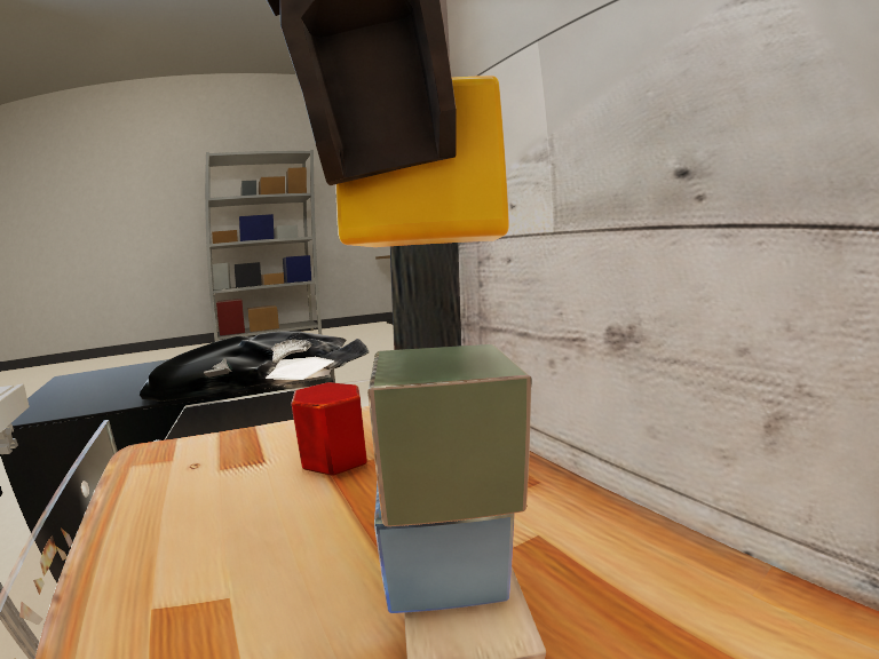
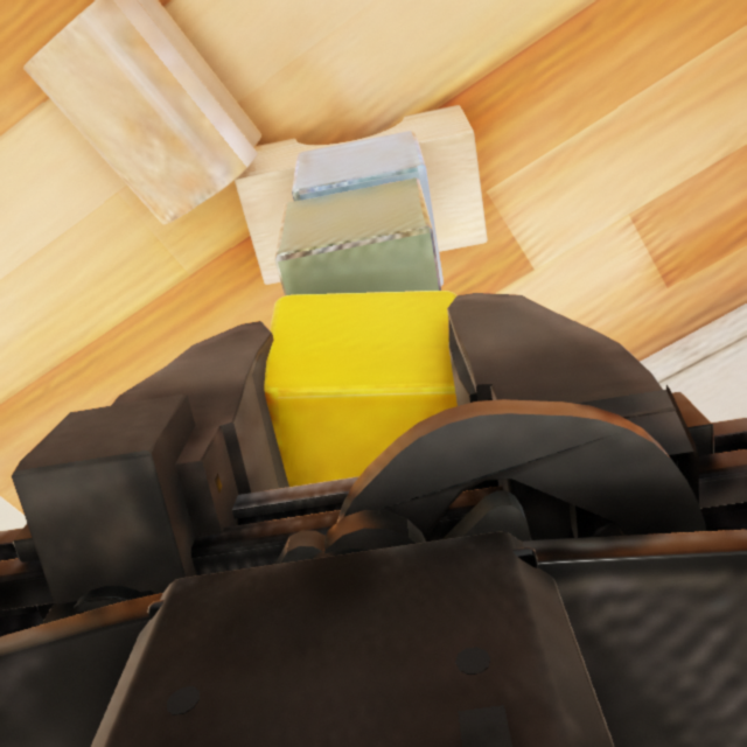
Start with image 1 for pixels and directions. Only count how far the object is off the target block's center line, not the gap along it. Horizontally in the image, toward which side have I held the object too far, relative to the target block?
The left.
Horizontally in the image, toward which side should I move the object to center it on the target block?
The right.
